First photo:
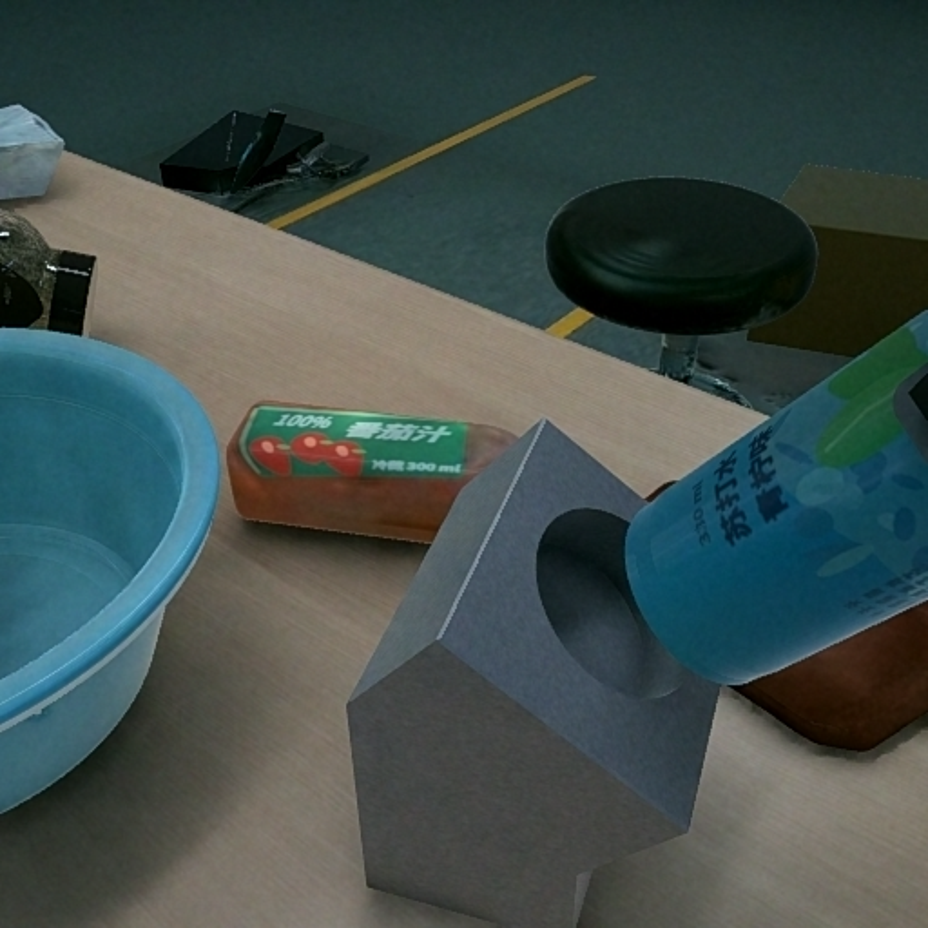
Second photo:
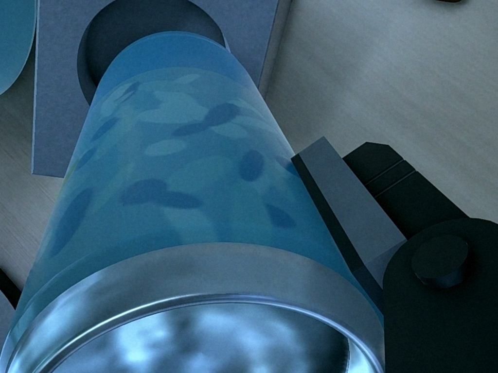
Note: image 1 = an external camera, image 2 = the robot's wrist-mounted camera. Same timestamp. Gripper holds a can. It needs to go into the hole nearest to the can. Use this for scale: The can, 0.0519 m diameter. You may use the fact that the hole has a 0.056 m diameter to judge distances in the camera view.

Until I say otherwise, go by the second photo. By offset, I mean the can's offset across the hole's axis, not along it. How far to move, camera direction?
5.5 mm toward the camera.
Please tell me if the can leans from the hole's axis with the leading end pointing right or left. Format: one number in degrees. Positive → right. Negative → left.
-1
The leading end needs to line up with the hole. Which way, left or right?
Left
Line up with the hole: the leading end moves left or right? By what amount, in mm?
Left, 7.1 mm
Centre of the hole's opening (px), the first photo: x=619, y=599
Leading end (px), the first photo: x=700, y=589
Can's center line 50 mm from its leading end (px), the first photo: x=856, y=499
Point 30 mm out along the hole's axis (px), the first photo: x=695, y=551
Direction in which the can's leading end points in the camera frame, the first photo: [-0.55, 0.48, 0.68]
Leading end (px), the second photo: x=178, y=109
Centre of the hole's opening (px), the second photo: x=156, y=72
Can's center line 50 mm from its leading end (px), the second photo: x=184, y=178
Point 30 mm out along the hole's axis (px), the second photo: x=155, y=98
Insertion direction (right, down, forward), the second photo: [-0.15, -0.47, 0.87]
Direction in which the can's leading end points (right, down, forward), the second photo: [-0.16, -0.47, 0.87]
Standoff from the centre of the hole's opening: 25.0 mm
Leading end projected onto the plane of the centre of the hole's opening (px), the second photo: x=176, y=87
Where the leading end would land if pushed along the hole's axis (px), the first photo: x=637, y=627
